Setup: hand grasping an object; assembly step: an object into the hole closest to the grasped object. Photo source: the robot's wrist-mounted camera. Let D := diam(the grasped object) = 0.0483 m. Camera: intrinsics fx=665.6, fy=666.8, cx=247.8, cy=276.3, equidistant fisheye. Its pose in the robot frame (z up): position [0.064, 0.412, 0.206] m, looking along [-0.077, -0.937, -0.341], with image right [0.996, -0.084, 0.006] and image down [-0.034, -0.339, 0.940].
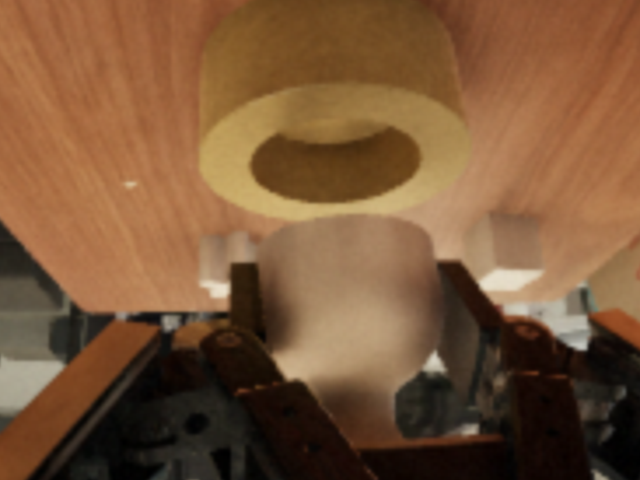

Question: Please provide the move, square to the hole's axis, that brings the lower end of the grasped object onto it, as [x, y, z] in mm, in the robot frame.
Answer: [0.2, -12.4, 0.0]

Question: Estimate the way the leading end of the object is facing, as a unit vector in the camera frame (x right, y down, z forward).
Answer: [-0.01, -0.94, 0.34]

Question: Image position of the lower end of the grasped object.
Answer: (344, 251)

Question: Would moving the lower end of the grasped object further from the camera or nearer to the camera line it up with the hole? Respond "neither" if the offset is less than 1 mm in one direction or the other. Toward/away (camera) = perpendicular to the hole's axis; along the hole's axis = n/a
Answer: Further

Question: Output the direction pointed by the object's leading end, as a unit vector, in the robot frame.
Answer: [-0.01, 0.00, -1.00]

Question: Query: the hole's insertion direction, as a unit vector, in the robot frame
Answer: [0.00, 0.00, -1.00]

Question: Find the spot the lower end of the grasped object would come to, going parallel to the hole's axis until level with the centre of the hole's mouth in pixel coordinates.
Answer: (336, 144)

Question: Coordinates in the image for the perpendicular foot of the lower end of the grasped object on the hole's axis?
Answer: (342, 268)

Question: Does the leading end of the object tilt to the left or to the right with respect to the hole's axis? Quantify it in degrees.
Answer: 0°

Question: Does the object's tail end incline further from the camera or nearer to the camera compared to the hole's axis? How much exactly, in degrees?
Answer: 0°

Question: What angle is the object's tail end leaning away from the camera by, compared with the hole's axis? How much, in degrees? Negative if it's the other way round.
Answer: 0

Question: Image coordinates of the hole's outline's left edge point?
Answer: (250, 172)
